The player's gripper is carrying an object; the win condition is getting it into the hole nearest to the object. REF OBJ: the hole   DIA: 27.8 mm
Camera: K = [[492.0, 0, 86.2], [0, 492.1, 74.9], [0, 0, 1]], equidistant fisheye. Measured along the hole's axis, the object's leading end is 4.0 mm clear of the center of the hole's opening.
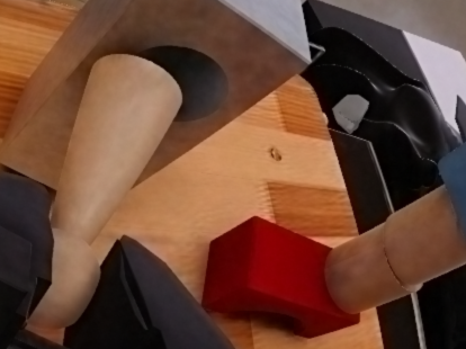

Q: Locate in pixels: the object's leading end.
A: (135, 88)
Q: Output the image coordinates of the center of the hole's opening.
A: (173, 86)
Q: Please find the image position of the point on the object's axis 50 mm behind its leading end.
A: (51, 275)
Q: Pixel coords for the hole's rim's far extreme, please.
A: (166, 120)
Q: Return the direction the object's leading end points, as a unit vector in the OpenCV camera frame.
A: [0.38, -0.73, 0.57]
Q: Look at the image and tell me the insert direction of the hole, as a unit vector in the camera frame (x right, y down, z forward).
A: [0.21, -0.71, 0.67]
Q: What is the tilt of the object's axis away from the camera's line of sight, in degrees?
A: 54 degrees
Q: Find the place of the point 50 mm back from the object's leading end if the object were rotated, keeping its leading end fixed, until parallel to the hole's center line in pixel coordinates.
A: (94, 281)
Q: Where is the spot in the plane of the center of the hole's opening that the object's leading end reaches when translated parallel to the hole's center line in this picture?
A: (138, 76)
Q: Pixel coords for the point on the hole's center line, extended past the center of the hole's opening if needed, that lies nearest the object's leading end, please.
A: (172, 98)
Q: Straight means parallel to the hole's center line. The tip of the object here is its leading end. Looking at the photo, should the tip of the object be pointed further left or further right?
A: It should be pointed further left.
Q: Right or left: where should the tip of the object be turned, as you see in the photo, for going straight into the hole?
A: left
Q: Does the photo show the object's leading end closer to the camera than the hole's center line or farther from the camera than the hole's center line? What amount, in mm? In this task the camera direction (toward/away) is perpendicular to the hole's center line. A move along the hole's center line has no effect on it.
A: Closer, 2 mm
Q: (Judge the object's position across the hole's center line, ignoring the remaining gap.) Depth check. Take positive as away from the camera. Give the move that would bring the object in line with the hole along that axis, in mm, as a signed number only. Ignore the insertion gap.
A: +2
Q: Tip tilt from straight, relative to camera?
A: 5° toward the camera.
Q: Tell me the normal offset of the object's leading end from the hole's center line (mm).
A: 9 mm
